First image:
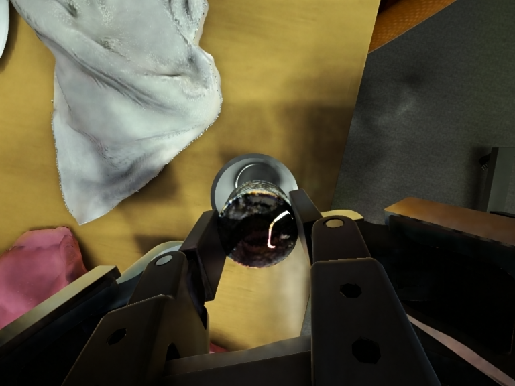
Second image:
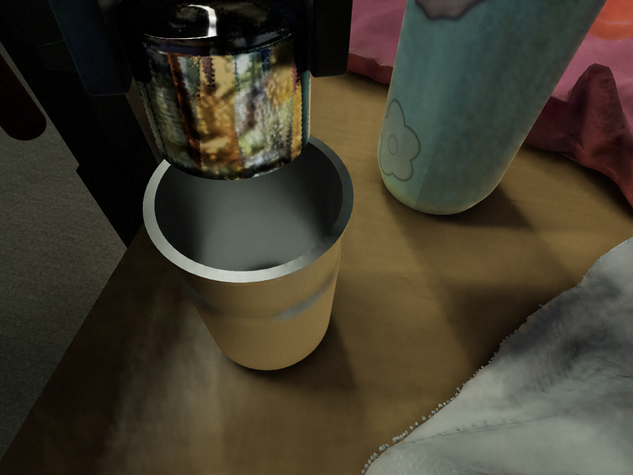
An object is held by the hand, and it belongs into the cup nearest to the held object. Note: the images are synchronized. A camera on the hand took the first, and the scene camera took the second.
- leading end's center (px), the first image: (257, 211)
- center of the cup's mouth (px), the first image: (254, 198)
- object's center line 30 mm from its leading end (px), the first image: (257, 233)
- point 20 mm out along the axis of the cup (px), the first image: (253, 204)
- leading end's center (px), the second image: (235, 132)
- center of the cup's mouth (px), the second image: (250, 191)
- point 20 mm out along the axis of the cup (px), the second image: (240, 135)
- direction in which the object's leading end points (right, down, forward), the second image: [-0.01, 0.65, 0.76]
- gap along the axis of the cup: 16.9 mm
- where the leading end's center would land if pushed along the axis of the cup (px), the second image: (243, 178)
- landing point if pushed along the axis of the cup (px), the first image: (258, 205)
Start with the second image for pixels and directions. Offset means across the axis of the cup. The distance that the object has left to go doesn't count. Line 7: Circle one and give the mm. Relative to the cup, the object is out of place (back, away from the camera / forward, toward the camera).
Back, away from the camera, 5.3 mm
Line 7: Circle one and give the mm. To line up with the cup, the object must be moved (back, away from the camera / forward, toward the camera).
Forward, toward the camera, 5.3 mm
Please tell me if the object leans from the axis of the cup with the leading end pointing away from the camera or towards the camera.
towards
